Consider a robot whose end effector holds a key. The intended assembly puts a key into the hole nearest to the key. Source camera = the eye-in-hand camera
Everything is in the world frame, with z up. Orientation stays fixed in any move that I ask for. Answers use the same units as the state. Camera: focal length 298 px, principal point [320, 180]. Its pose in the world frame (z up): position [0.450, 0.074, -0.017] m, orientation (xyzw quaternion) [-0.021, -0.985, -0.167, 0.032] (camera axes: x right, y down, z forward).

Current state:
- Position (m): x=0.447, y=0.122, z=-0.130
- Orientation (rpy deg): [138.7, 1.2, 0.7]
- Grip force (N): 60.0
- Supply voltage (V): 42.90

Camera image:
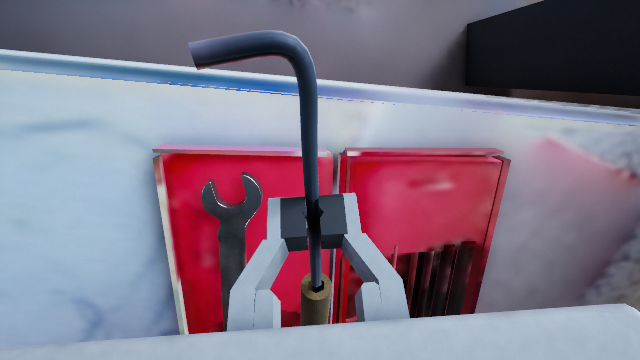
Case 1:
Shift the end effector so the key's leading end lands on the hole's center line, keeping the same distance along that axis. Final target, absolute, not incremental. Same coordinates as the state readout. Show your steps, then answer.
Now at x=0.447, y=0.122, z=-0.130
Move by x=0.000, y=-0.001, z=-0.002
x: 0.447 + 0.000 = 0.447
y: 0.122 - 0.001 = 0.121
z: -0.130 - 0.002 = -0.132
Answer: x=0.447, y=0.121, z=-0.132
